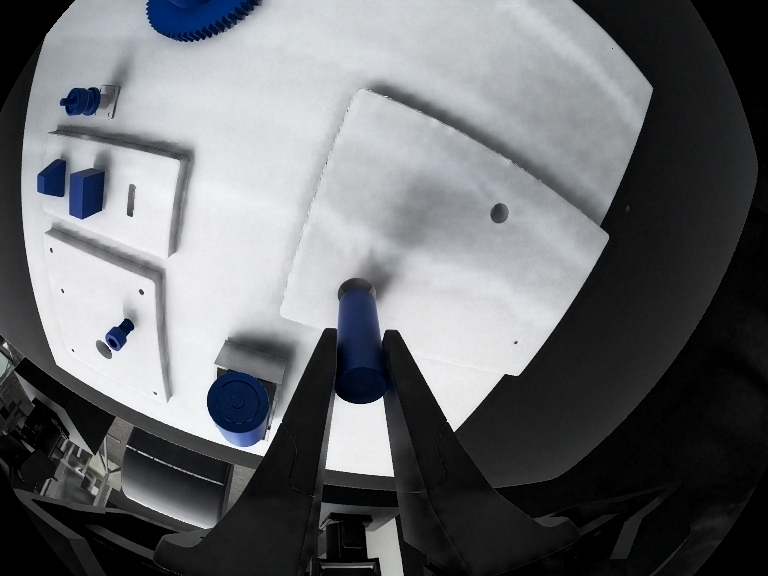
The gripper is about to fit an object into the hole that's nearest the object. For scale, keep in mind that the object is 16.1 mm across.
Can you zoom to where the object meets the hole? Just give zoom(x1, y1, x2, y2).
zoom(290, 250, 450, 410)
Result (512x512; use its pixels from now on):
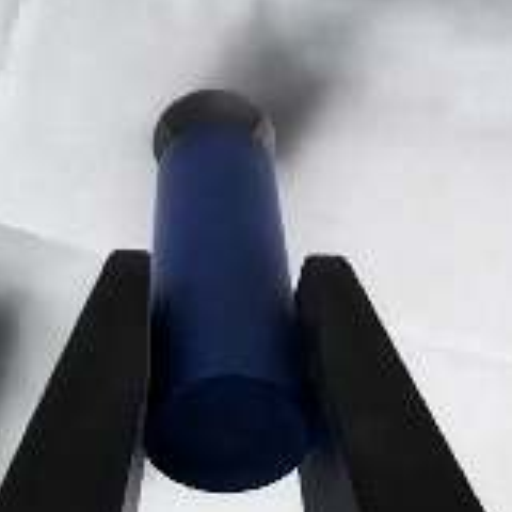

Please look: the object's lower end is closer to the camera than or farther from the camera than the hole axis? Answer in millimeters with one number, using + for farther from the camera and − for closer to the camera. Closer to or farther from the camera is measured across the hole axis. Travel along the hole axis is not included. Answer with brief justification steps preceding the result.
Leading end at (216, 176), hole at (214, 144)
Gap along the axis ≈ 5.1 mm
Pushed straight in, it lands at (215, 157)
Its miss has a component of 13.0 px farther from the camera
Scale that way ≈ 6.2 px/mm
Offset = 13.0 / 6.2 = 2.1 mm
So: 2.1

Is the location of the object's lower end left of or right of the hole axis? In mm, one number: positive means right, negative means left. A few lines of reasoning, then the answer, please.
Leading end at (216, 176), hole at (214, 144)
Gap along the axis ≈ 5.1 mm
Pushed straight in, it lands at (215, 157)
Its miss has a component of 0.8 px right
Scale that way ≈ 7.15 px/mm
Offset = 0.8 / 7.15 = 0.1 mm
So: 0.1

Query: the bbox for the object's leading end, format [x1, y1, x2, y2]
[157, 123, 275, 225]

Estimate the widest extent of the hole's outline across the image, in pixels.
121 px

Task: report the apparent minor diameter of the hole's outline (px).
104 px

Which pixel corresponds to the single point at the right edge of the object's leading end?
(275, 173)

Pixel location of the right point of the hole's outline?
(274, 141)

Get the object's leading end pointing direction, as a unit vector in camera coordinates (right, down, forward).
[-0.10, -0.45, 0.89]

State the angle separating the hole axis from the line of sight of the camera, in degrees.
30°

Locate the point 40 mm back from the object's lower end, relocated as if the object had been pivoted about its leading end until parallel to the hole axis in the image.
(226, 383)
